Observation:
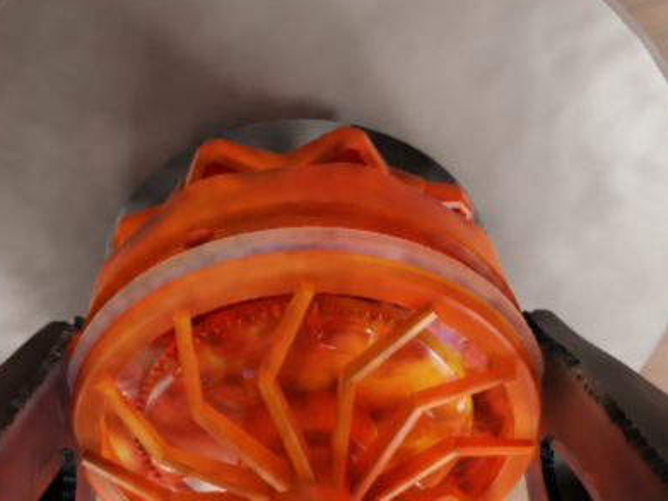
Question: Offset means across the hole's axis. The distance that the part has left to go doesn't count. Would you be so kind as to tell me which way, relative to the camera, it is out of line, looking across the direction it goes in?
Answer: Toward the camera
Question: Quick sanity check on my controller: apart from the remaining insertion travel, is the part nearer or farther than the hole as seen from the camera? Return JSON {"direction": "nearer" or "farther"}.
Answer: {"direction": "nearer"}
